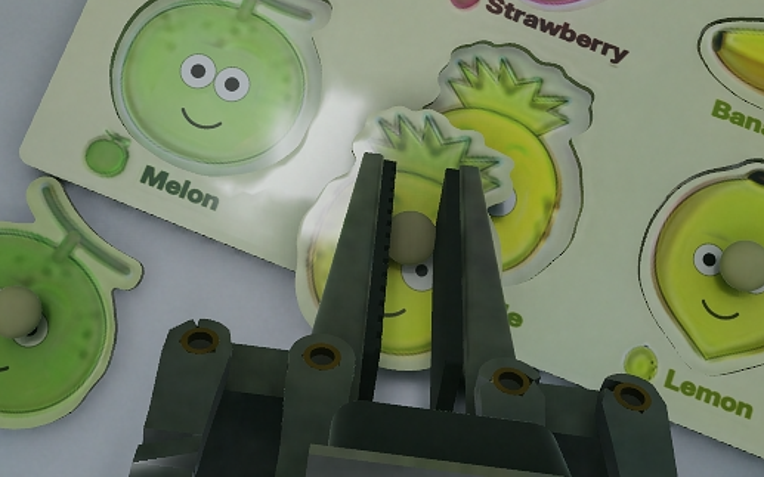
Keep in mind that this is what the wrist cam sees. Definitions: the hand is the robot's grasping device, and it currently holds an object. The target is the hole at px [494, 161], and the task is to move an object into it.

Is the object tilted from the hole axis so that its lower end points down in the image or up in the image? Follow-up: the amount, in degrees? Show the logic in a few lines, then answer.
Lower end at [406, 236]
10 mm back along its center line: [409, 232]
If it were straight, that would be at [409, 232]
The difference has a component of 0.4 px up in the image
At about 4.29 px/mm, that's 0.4 / 4.29 = 0.1 mm
Its rear end leans asin(0.1 / 10) = 1° that way, so its lower end points down in the image
Final answer: Down, 1 degree
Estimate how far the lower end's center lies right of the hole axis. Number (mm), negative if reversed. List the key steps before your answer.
Lower end at [406, 236], hole at [494, 161]
Gap along the axis ≈ 10.9 mm
Pushed straight in, it lands at [403, 240]
Its miss has a component of 92.7 px left
Scale that way ≈ 3.88 px/mm
Offset = 92.7 / 3.88 = 23.9 mm
Final answer: -23.9
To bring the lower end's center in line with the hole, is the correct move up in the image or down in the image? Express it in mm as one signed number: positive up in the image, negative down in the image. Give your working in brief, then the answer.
Lower end at [406, 236], hole at [494, 161]
Gap along the axis ≈ 10.9 mm
Pushed straight in, it lands at [403, 240]
Its miss has a component of 79.5 px down in the image
Scale that way ≈ 3.86 px/mm
Offset = 79.5 / 3.86 = 20.6 mm
Final answer: 20.6
